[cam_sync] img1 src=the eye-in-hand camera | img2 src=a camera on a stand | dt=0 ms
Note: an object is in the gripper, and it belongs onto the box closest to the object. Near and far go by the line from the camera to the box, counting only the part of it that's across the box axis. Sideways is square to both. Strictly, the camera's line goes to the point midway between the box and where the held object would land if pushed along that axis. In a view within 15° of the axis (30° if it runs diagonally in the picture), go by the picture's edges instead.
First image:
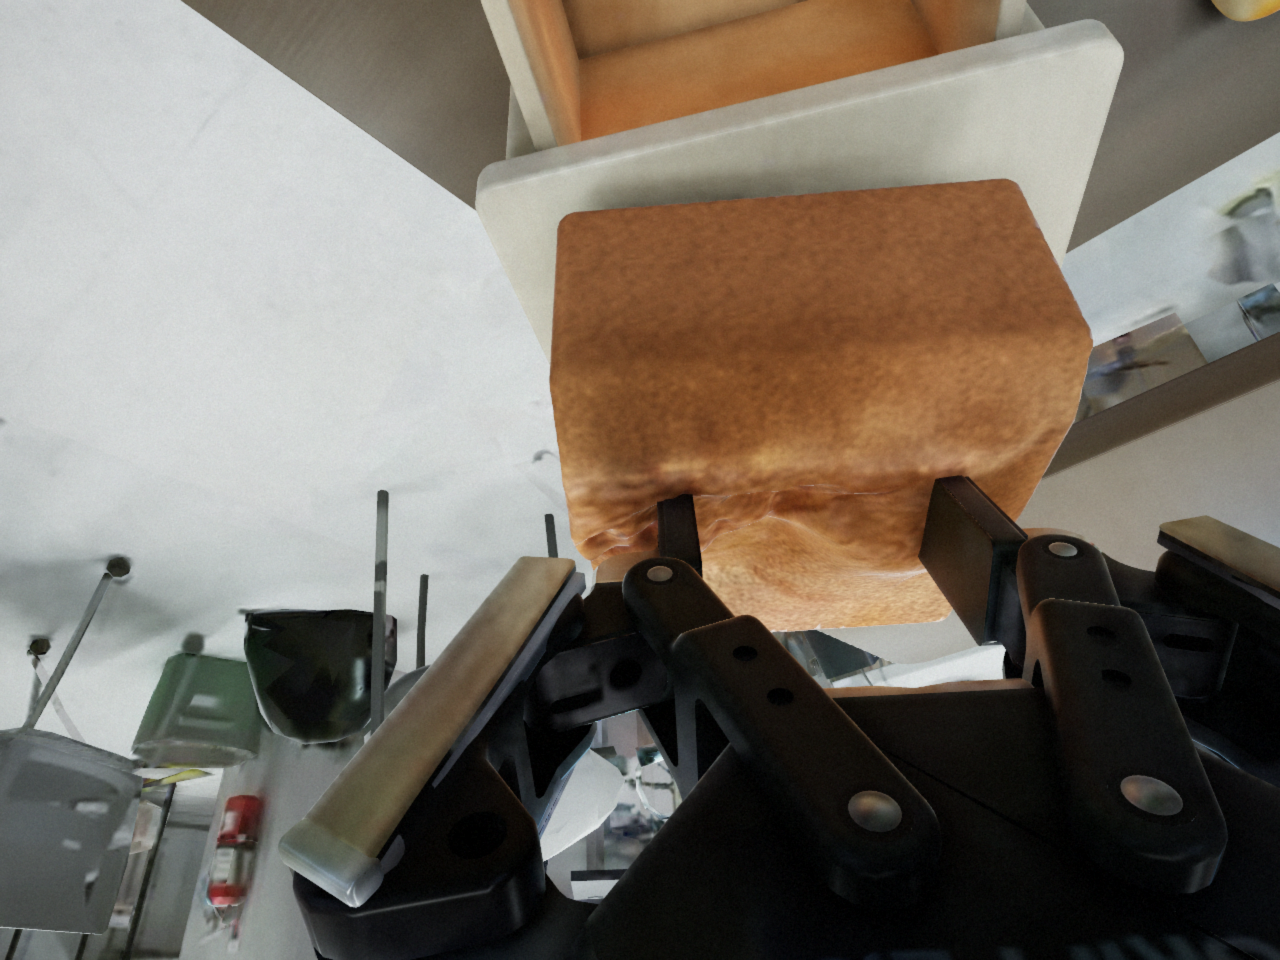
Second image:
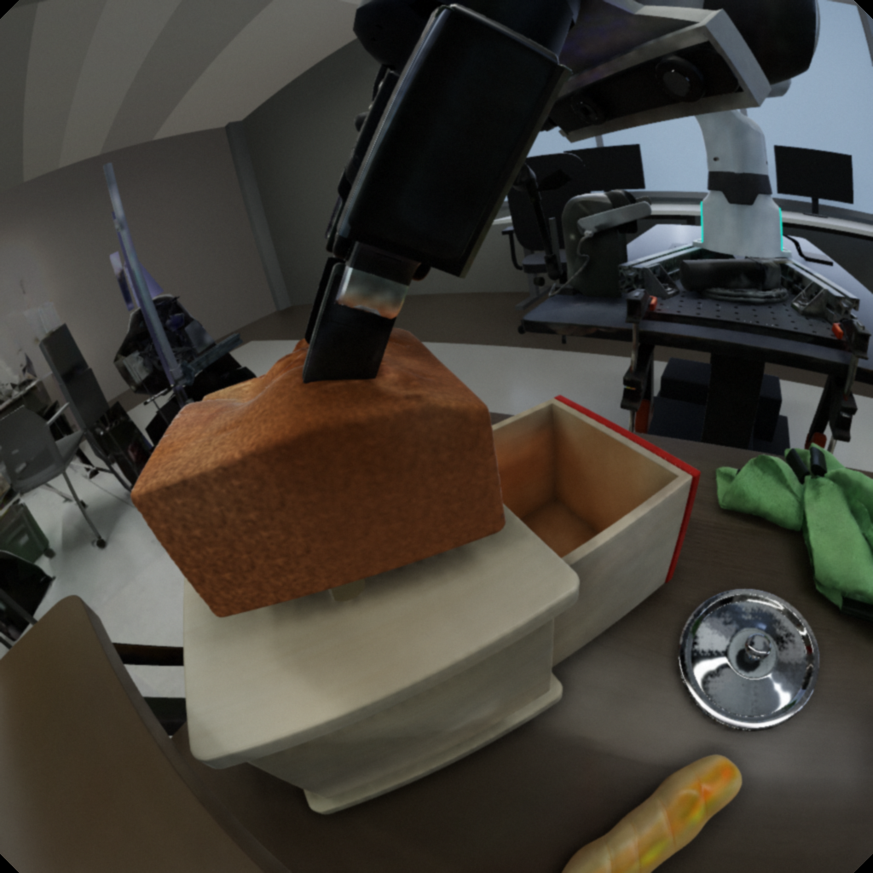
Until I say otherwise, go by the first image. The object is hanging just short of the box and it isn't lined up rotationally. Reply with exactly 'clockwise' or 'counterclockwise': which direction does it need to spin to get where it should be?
counterclockwise
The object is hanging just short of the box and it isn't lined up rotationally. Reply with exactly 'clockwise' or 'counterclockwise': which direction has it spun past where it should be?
clockwise
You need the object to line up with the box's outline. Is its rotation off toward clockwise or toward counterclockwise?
It's off toward clockwise.
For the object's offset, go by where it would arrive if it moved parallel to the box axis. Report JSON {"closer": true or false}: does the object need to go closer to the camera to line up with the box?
{"closer": false}
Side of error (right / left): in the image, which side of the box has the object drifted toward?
Left
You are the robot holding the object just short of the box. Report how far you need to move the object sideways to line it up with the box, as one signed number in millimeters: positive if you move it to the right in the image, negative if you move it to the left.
+9.1 mm
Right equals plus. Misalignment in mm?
-9.1 mm
